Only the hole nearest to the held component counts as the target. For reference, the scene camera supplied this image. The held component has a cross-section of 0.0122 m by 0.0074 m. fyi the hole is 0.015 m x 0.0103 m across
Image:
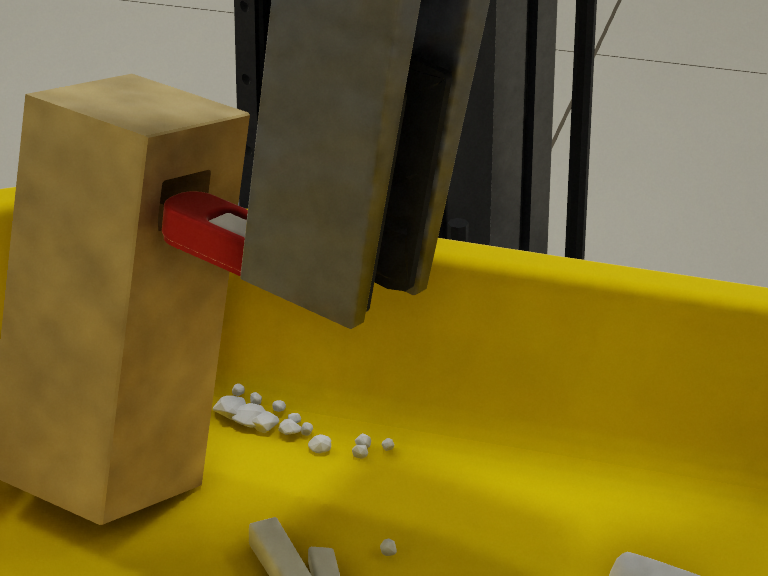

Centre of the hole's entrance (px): (184, 200)
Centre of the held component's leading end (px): (172, 211)
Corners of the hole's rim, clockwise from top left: (162, 181), (211, 168), (205, 218), (156, 231)
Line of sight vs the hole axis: 55°
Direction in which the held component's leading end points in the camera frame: [-0.81, -0.35, 0.48]
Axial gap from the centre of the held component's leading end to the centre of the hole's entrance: 2.4 mm
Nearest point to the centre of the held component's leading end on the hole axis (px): (193, 203)
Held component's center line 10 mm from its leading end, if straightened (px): (213, 226)
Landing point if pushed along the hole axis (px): (162, 208)
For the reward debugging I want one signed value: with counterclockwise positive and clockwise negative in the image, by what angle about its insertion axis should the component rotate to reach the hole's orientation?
-7°
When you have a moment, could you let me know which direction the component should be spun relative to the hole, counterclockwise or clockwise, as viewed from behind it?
Clockwise
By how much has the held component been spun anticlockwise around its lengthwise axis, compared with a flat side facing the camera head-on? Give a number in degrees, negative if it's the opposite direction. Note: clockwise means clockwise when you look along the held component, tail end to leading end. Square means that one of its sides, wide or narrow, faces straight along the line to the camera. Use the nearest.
30
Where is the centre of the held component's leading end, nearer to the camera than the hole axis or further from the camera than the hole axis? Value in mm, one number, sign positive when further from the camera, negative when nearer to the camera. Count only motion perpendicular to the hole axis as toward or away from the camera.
-5.8
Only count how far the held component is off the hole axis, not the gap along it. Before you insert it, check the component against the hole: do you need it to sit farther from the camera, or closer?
Farther
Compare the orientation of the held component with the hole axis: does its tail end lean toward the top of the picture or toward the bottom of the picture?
Down
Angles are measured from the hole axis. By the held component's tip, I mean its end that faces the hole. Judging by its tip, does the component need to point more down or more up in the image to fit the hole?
down
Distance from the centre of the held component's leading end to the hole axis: 6.5 mm
